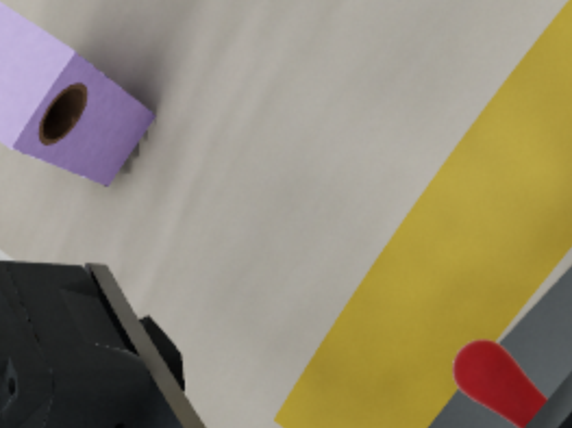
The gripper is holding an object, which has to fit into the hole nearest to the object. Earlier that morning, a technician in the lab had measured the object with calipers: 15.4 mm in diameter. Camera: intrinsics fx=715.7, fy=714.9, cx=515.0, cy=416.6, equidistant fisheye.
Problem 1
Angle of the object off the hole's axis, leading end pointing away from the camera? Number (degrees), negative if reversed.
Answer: 18
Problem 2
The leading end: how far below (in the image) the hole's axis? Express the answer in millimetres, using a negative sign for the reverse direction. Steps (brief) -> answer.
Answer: Leading end at [460, 350], hole at [63, 114]
Gap along the axis ≈ 128.0 mm
Pushed straight in, it lands at [81, 87]
Its miss has a component of 32.5 px toward the top of the picture
Scale that way ≈ 3.72 px/mm
Offset = 32.5 / 3.72 = 8.7 mm
=> -8.7
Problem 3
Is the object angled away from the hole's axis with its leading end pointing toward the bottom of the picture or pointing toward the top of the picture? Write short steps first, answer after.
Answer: Leading end at [460, 350]
20 mm back along its center line: [519, 401]
If it were straight, that would be at [522, 394]
The difference has a component of 8.0 px toward the bottom of the picture
At about 3.9 px/mm, that's 8.0 / 3.9 = 2.1 mm
Its rear end leans asin(2.1 / 20) = 6° that way, so its leading end points toward the top of the picture
=> Up
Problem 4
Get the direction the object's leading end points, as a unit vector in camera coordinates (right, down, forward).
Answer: [-0.75, -0.65, 0.08]
